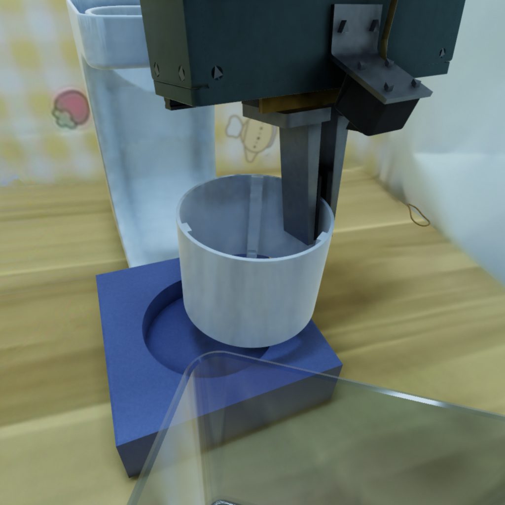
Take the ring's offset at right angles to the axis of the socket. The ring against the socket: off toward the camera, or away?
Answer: away
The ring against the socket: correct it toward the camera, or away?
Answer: toward the camera
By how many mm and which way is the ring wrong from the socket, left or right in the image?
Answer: 24.5 mm right
